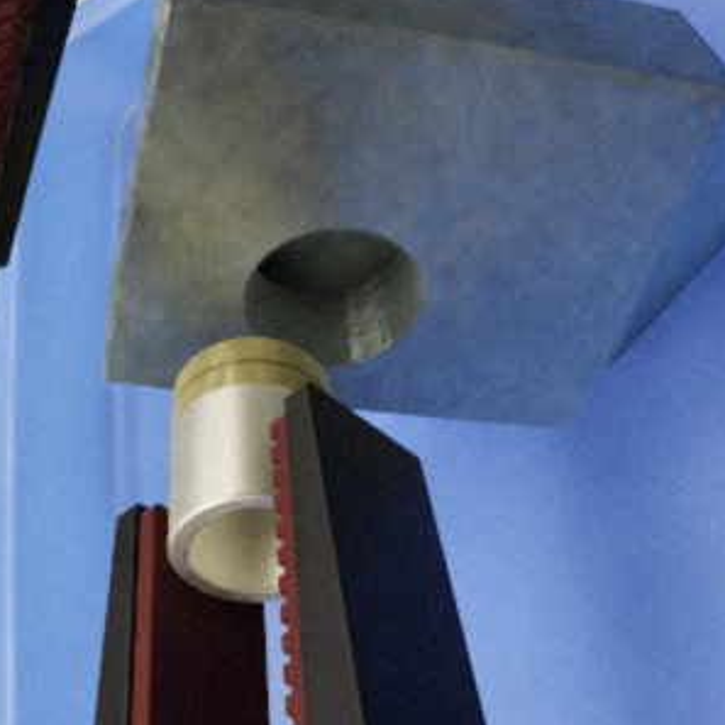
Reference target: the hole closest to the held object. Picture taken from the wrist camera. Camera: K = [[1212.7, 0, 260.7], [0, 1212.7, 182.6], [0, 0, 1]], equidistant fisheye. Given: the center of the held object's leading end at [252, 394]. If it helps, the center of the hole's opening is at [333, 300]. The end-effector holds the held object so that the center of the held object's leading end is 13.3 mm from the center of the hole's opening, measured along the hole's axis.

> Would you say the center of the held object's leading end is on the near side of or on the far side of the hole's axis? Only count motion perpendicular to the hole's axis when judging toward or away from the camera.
Far side
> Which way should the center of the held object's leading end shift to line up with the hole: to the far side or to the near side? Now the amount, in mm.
5.4 mm to the near side
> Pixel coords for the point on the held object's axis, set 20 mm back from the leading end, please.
[255, 496]
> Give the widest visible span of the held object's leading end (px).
156
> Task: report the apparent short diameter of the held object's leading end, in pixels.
111
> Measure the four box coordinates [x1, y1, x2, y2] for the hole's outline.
[243, 228, 423, 366]
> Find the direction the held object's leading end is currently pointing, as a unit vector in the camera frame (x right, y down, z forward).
[-0.03, -0.56, 0.83]
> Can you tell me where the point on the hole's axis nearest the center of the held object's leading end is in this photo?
[342, 360]
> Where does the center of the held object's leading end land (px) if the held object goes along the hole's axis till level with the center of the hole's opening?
[248, 334]
